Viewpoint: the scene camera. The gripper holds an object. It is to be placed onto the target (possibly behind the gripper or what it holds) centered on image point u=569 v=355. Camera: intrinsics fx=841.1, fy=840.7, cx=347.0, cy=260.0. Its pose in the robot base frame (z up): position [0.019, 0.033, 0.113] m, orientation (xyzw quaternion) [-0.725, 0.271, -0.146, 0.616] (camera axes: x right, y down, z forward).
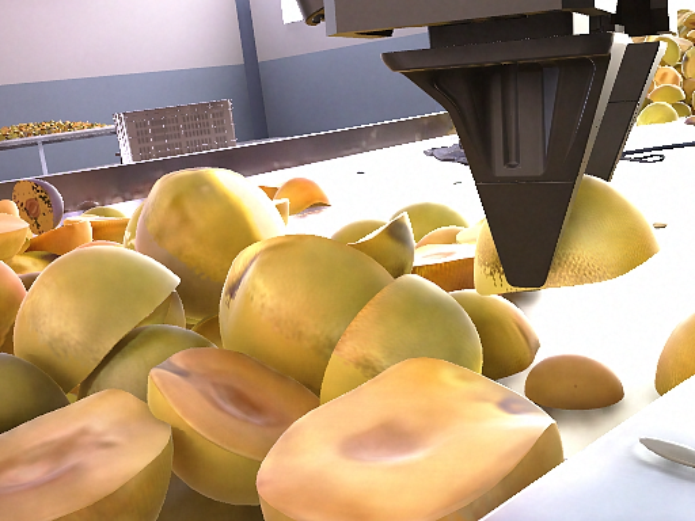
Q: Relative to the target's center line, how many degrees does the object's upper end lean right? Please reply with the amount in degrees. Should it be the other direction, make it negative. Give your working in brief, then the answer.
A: Bottom at [564, 271]
10 mm back along its center line: [559, 241]
If it were straight, that would be at [562, 241]
The difference has a component of 3.6 px left
At about 3.18 px/mm, that's 3.6 / 3.18 = 1.1 mm
Its upper end leans asin(1.1 / 10) = 6° that way, so its bottom points right
=> -6
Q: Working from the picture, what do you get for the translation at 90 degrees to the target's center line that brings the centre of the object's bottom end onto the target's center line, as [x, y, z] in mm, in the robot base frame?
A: [6.0, 5.8, 0.0]
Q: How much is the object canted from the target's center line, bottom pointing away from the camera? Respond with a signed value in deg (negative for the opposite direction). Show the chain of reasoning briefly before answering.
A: If it were straight, the object would be seen about 76° from end-on
It's seen about 79° from end-on
Its upper end leans 79 - 76 = 3° farther from the camera, so its bottom points closer to the camera
=> -3
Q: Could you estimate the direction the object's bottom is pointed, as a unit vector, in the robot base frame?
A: [0.04, -0.12, -0.99]
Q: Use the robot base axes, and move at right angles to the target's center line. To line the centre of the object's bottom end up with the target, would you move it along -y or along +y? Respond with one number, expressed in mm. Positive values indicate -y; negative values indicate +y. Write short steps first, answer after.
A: Move right ≈ -0.4 mm, along [0.66, -0.75, 0.00]
Move farther from the camera ≈ 8.3 mm, along [0.75, 0.66, 0.00]
y: -0.4 × -0.75 + 8.3 × 0.66 = 5.8 mm
=> -5.8
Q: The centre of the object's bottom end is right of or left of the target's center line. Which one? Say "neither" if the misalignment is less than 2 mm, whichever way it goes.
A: neither
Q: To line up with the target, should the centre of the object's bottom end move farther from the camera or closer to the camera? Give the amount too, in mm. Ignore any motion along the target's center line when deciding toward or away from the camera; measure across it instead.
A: Farther, 8.3 mm
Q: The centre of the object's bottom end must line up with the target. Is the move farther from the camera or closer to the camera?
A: Farther
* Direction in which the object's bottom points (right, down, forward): [0.22, 0.97, 0.13]
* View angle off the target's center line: 71°
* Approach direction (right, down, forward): [0.12, 0.97, 0.20]
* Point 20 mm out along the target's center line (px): [565, 299]
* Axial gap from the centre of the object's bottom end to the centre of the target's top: 32.0 mm
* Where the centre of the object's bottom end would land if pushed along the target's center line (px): [571, 364]
